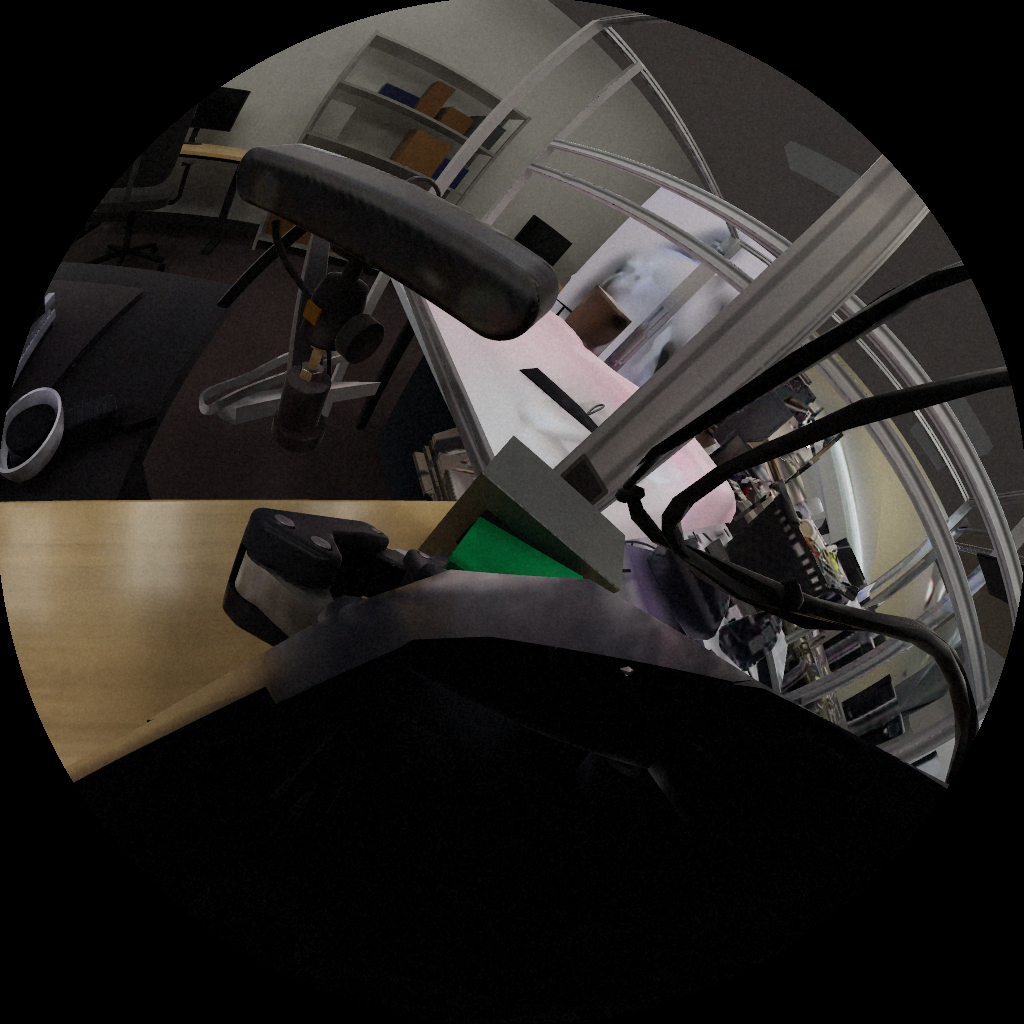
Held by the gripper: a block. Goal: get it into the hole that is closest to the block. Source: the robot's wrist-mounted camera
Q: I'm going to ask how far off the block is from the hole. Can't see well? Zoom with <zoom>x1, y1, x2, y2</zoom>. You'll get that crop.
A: <zoom>420, 430, 640, 650</zoom>
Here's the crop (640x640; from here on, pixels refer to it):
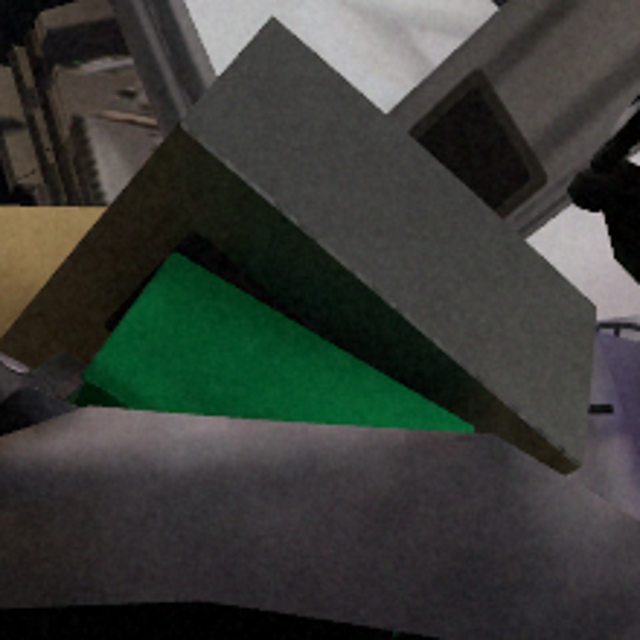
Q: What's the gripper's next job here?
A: Tilt the block's tail end 3° farther from the camera, pivoting on its leading end. Turn it 12° clockwise, as seen from its tail end. Move the block 2.3 mm left and 2.2 mm farther from the camera. Then slide it straight in.
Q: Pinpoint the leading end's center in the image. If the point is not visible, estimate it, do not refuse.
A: (288, 394)
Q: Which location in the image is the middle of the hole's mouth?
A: (278, 388)
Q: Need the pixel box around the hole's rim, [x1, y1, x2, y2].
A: [102, 228, 461, 521]
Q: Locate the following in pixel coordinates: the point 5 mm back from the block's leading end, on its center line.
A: (281, 411)
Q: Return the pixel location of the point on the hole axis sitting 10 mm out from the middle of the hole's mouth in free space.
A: (261, 423)
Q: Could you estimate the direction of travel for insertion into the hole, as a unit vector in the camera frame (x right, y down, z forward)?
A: [0.30, -0.52, 0.80]
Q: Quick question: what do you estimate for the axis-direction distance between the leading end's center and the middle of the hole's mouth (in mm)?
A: 2.5
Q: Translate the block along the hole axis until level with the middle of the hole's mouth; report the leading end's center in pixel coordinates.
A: (292, 386)
